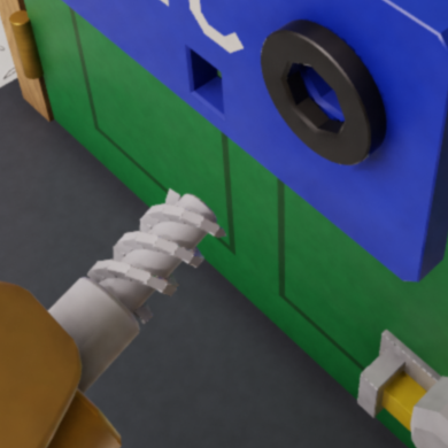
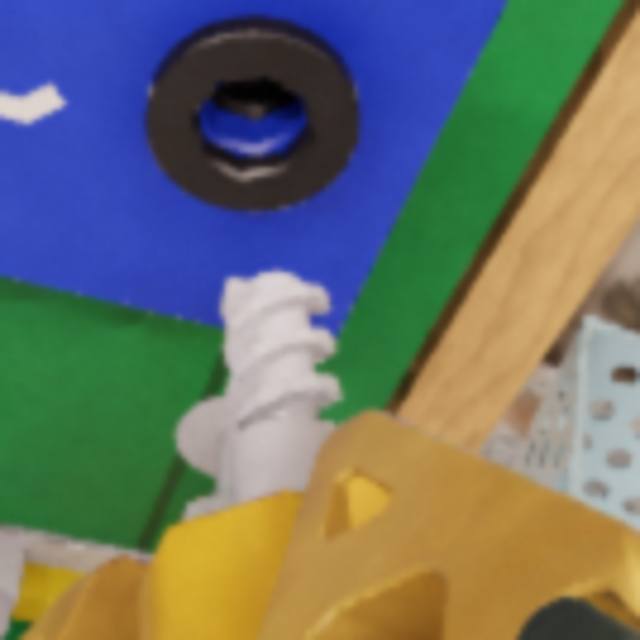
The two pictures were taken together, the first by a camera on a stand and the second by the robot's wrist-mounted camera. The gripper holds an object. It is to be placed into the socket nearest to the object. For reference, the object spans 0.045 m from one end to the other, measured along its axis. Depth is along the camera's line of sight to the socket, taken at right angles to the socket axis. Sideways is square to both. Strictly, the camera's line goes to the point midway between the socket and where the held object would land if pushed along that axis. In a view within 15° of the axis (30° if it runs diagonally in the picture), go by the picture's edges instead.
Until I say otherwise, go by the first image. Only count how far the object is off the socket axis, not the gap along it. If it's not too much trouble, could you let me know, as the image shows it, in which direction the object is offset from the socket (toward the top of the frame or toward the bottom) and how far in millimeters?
Toward the bottom of the frame, 3.3 mm
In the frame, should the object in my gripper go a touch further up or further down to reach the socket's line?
up
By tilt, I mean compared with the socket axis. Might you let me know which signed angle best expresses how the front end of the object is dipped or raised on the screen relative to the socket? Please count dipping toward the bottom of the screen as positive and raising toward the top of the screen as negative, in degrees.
-10°
